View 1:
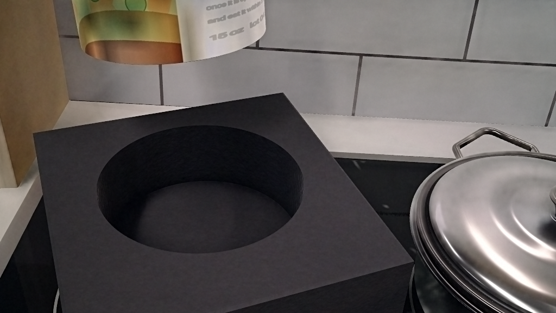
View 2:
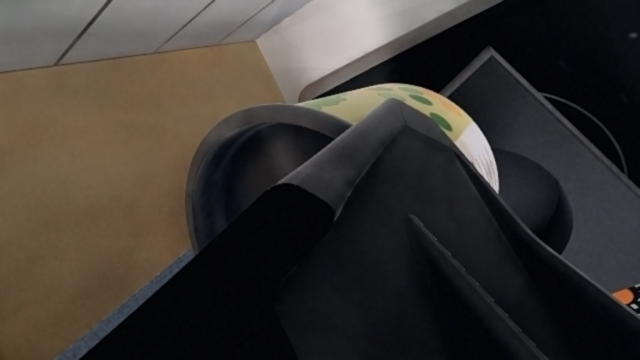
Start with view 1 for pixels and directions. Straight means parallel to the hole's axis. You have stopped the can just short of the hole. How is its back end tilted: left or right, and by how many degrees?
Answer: Left, 4°
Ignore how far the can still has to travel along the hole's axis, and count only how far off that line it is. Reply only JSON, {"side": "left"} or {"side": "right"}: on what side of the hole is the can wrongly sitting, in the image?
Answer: {"side": "left"}
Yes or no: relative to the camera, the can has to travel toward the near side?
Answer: Yes
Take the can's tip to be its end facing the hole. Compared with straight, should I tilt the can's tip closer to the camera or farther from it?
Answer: Farther from the camera.
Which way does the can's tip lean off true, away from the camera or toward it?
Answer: Toward
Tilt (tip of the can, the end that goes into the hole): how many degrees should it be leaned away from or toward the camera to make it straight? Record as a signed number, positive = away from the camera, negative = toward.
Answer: 9°
